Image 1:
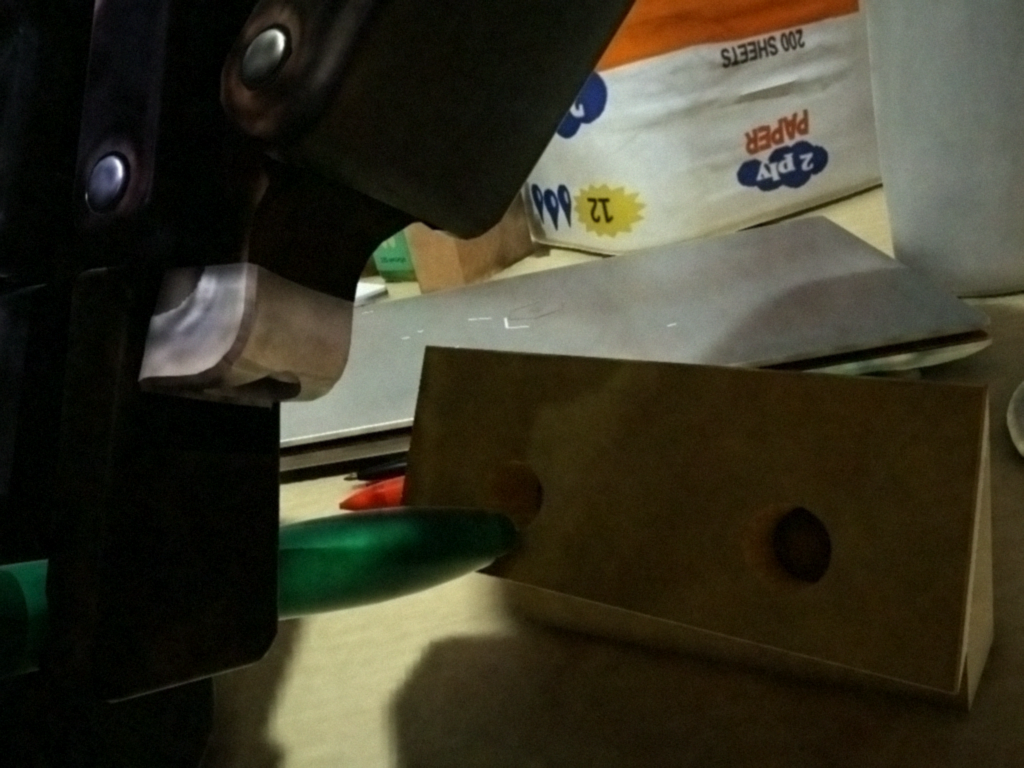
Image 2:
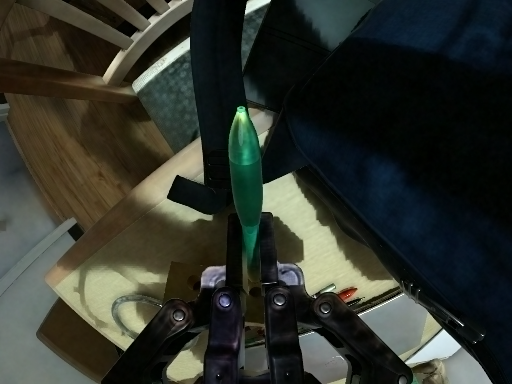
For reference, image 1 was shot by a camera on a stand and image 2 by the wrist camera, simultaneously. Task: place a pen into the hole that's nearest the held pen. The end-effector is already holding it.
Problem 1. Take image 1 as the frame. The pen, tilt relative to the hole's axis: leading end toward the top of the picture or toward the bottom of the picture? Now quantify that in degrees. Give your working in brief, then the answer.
Leading end at [500, 533]
50 mm back along its center line: [302, 568]
If it were straight, that would be at [297, 537]
The difference has a component of 31.4 px toward the bottom of the picture
At about 7.92 px/mm, that's 31.4 / 7.92 = 4.0 mm
Its tail end leans asin(4.0 / 50) = 5° that way, so its leading end points toward the top of the picture
=> up, 5°
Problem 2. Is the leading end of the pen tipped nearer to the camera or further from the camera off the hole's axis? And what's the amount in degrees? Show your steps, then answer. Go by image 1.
If it were straight, the pen would be seen about 32° from end-on
It's seen about 31° from end-on
Its tail end leans 32 - 31 = 1° nearer to the camera, so its leading end points further from the camera
=> further, 1°
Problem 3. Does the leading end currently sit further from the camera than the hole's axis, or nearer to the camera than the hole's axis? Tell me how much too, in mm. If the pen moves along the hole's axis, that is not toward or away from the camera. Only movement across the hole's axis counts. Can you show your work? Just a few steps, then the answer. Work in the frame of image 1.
Image 1: leading end at [500, 533], hole at [511, 495]
Image 2: leading end at [255, 279], hole at [256, 289]
Let g be the gap along the axis, d the offset away from image 1's camera, and s the offset downward in image 1
s ≈ 7.0 mm
In image 1 it looks 1.6 mm out along the axis: 0.52 g + 0.85 d - 0.04 s = 1.6
In image 2 it looks -0.8 mm across the axis (right is positive): 1.0 d - 0.08 s = -0.8
Solving: g = 4.0 mm, d = -0.2 mm
=> nearer, 0.2 mm
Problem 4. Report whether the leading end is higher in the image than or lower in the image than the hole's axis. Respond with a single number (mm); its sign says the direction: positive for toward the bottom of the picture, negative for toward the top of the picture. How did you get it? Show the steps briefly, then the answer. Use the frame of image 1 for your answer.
Leading end at [500, 533], hole at [511, 495]
Gap along the axis ≈ 3.9 mm
Pushed straight in, it lands at [511, 533]
Its miss has a component of 37.5 px toward the bottom of the picture
Scale that way ≈ 5.37 px/mm
Offset = 37.5 / 5.37 = 7.0 mm
=> +7.0
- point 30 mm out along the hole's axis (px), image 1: [412, 489]
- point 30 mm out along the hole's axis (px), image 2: [256, 279]
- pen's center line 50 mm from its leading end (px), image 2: [253, 252]
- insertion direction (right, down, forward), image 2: [0.00, 0.59, 0.81]
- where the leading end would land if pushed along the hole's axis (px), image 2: [255, 280]
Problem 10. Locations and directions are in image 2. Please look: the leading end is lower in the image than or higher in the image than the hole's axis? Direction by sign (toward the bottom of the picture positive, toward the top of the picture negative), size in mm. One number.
-6.9
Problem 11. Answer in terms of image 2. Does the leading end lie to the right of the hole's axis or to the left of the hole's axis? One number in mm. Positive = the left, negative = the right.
+0.7
